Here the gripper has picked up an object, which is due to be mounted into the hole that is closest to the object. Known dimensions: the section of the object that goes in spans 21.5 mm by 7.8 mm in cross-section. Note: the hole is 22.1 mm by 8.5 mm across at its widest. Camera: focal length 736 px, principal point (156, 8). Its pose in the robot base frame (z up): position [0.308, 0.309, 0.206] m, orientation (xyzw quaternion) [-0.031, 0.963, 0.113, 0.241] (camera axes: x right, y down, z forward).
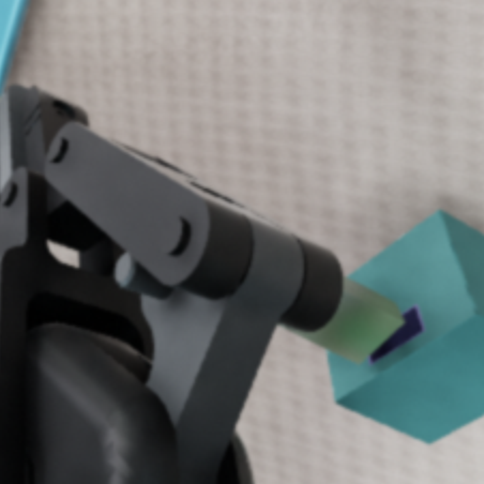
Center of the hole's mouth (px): (393, 334)
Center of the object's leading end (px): (377, 333)
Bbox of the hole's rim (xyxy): [366, 306, 422, 363]
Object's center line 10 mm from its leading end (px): (354, 322)
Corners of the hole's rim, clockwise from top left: (366, 338), (415, 306), (422, 330), (371, 363)
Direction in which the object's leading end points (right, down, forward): [0.82, 0.49, 0.29]
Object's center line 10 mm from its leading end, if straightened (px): (354, 322)
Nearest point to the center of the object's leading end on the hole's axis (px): (383, 329)
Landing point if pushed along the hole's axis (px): (388, 338)
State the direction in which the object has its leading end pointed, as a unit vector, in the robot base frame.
[-0.65, 0.54, -0.54]
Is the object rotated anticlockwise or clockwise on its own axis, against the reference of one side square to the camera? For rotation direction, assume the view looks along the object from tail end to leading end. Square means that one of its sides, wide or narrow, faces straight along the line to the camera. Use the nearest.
Clockwise
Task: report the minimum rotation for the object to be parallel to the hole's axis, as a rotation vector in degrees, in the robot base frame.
[0, 0, 0]
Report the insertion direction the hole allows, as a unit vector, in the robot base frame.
[-0.65, 0.54, -0.54]
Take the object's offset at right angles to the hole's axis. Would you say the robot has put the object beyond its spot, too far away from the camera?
Yes
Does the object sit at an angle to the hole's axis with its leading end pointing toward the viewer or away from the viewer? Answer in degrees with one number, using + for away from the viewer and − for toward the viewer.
0
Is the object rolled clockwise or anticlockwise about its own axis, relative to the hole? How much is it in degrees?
11° anticlockwise
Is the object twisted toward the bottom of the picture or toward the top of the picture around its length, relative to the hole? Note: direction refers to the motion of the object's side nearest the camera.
Up
